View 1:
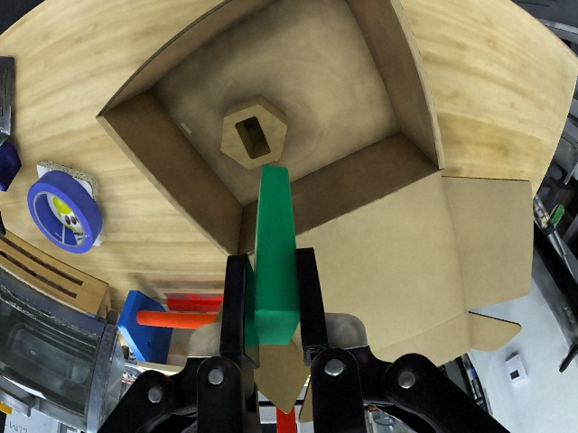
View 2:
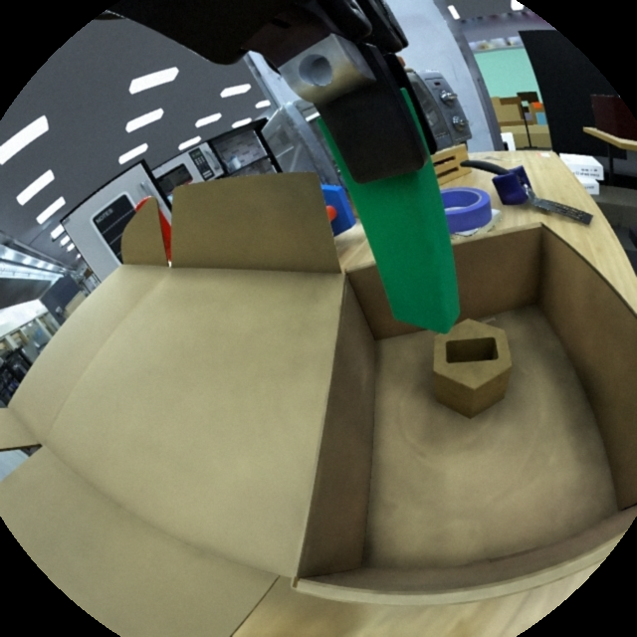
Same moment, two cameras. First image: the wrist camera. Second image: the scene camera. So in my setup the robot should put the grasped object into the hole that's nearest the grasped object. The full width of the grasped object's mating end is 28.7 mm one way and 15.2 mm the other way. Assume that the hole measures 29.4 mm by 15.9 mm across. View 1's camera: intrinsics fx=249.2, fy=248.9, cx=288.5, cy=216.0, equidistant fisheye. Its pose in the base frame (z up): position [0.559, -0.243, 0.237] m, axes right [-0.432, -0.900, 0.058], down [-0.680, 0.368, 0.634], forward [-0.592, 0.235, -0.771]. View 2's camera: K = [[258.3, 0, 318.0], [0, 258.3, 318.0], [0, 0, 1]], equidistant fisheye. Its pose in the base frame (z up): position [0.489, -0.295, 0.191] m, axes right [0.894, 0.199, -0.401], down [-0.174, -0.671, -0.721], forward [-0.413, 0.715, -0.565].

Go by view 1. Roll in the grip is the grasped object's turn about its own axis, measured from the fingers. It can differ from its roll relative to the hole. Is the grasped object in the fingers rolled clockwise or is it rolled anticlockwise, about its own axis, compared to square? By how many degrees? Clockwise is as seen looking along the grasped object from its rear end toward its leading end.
15° clockwise
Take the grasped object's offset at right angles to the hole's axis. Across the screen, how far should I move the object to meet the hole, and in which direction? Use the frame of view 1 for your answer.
14.5 mm to the left
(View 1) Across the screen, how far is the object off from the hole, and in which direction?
14.5 mm to the right
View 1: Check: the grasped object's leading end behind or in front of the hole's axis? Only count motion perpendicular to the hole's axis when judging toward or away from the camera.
Behind
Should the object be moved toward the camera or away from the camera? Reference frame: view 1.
toward the camera
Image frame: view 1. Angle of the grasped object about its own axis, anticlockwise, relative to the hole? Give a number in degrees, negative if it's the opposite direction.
-28
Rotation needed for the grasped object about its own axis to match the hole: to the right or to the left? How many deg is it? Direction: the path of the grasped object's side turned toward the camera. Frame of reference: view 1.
28° left
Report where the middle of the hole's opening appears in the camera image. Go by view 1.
(253, 138)
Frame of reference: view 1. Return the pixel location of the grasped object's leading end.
(272, 186)
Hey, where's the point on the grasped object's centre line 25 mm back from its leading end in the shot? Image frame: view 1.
(272, 212)
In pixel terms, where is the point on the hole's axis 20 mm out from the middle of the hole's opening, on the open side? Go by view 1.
(251, 150)
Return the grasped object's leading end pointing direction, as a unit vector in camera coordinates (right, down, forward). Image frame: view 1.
[-0.05, -0.64, 0.77]
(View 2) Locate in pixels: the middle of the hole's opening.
(471, 349)
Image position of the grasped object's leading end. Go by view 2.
(426, 315)
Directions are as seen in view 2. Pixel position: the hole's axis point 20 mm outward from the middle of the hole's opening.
(471, 323)
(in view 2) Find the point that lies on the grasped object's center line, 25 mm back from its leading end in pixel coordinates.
(416, 269)
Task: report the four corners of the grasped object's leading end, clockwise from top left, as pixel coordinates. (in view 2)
(408, 299), (461, 312), (446, 335), (392, 318)
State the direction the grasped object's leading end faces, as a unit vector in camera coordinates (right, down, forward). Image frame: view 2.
[0.40, 0.73, 0.56]
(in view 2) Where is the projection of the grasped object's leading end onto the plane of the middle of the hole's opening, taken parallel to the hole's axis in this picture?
(433, 360)
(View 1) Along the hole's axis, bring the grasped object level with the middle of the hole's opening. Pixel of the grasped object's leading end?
(272, 161)
